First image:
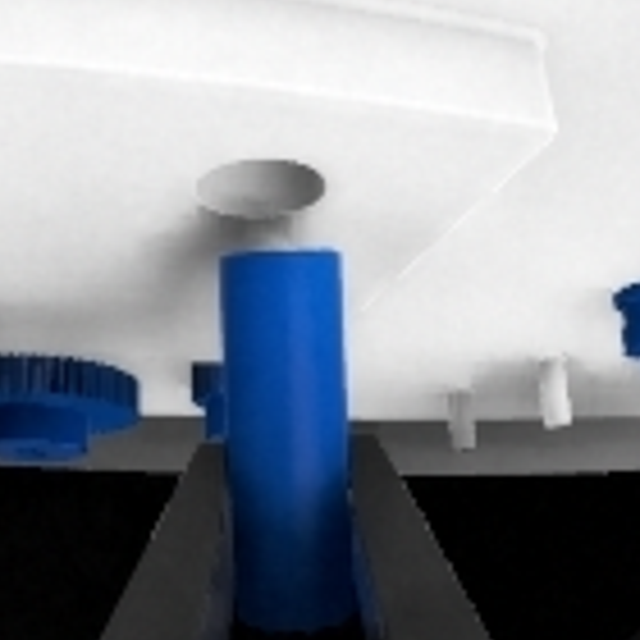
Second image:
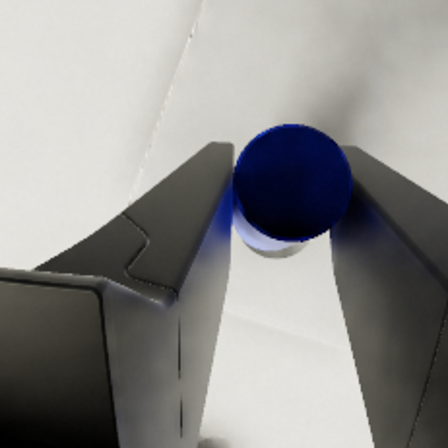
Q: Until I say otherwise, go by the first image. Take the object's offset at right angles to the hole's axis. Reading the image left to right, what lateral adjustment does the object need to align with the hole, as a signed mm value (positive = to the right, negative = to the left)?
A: -2 mm
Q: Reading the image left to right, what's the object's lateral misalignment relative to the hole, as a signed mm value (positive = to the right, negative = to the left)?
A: +2 mm
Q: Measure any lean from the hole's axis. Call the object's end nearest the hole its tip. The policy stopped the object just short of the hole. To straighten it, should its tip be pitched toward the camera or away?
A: Its tip should be pitched away from the camera.
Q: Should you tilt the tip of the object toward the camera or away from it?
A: away
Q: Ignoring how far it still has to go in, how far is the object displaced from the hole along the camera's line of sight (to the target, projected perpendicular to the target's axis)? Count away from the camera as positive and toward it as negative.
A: +4 mm
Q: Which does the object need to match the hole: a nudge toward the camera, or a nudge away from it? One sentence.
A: It needs a nudge toward the camera.
